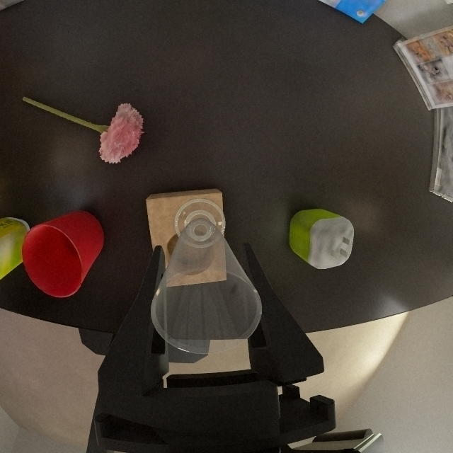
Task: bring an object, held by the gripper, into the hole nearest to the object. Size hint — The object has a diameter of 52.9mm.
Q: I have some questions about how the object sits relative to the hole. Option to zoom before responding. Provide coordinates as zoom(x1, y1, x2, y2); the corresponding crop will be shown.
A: zoom(100, 110, 350, 360)
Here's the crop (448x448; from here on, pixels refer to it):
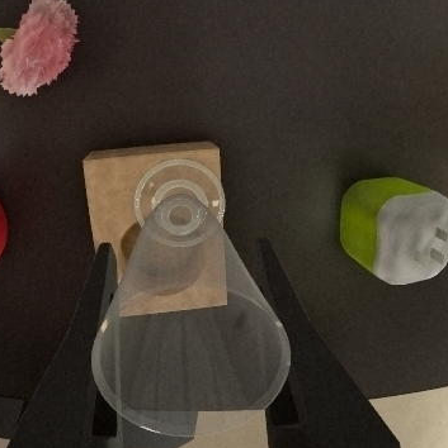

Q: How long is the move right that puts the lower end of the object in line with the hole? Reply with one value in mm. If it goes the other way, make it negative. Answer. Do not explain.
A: -15.7

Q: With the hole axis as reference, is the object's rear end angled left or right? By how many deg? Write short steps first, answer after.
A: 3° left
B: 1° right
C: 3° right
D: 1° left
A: Leading end at x=179, y=203
50 mm back along its center line: x=182, y=232
If it were straight, that would be at x=188, y=232
The difference has a component of 6.2 px left
At about 2.18 px/mm, that's 6.2 / 2.18 = 2.8 mm
Its rear end leans asin(2.8 / 50) = 3° that way, so its leading end points right
Answer: A

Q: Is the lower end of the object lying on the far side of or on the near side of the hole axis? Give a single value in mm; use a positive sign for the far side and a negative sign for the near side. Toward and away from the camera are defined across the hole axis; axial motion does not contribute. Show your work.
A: Leading end at x=179, y=203, hole at x=162, y=256
Gap along the axis ≈ 1.8 mm
Pushed straight in, it lands at x=179, y=202
Its miss has a component of 50.1 px to the near side
Scale that way ≈ 1.61 px/mm
Offset = 50.1 / 1.61 = 31.1 mm
Answer: -31.1

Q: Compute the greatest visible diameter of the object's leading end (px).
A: 92

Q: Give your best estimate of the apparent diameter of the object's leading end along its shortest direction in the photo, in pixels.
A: 88

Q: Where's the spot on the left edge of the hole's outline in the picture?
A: x=118, y=264

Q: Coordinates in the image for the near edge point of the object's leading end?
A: x=172, y=158

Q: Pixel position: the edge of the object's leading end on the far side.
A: x=187, y=246

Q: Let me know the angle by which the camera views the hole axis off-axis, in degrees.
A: 23

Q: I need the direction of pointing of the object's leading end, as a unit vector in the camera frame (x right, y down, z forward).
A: [-0.13, -0.28, 0.95]

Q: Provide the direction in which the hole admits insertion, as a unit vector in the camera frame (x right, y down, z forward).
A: [-0.19, -0.28, 0.94]
